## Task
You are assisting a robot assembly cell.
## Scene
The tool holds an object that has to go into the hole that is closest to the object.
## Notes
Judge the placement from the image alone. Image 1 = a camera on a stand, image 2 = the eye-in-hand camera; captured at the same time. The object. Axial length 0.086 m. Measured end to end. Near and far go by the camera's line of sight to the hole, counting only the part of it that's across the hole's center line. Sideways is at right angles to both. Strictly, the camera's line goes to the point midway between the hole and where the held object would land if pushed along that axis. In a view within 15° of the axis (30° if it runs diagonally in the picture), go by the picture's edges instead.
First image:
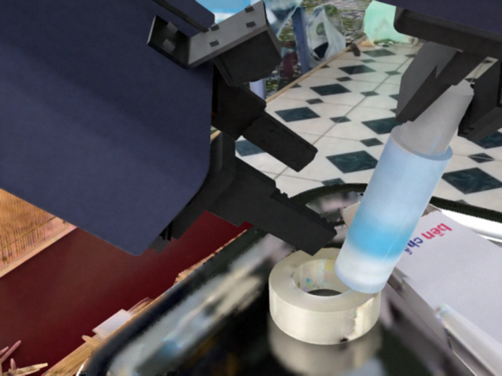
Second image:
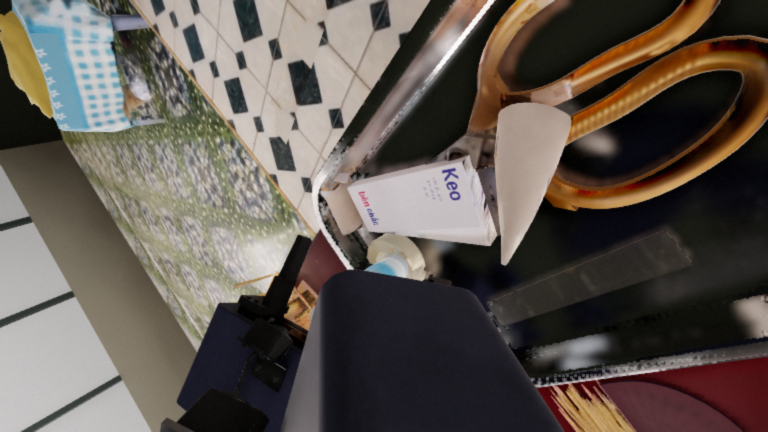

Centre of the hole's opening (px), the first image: [324, 277]
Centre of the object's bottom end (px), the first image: [359, 273]
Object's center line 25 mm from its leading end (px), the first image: [382, 226]
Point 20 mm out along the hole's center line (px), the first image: [325, 236]
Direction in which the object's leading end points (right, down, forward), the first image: [-0.23, 0.79, 0.57]
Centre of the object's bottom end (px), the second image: [394, 268]
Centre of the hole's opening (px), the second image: [388, 267]
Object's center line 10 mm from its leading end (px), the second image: [388, 273]
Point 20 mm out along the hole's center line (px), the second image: [371, 280]
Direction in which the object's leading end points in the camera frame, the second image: [0.46, -0.18, 0.87]
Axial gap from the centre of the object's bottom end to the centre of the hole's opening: 10 mm
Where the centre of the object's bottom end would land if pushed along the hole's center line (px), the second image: [402, 262]
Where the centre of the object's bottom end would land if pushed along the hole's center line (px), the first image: [358, 293]
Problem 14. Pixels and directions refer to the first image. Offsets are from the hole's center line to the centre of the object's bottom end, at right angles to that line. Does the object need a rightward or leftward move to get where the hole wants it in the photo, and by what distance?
Leftward, 14 mm
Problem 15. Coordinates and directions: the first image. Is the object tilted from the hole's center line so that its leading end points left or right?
Left
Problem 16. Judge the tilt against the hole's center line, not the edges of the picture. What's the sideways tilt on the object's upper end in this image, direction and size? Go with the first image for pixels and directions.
Right, 16.7°
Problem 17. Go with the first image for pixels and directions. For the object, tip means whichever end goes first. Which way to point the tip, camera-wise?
Toward the camera.
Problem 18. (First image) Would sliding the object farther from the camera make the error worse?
No
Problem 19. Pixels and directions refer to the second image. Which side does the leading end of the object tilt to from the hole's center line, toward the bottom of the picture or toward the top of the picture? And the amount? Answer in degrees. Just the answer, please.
0.6° down
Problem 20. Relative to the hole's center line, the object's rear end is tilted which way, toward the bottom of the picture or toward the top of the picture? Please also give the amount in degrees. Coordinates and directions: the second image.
0.6° up
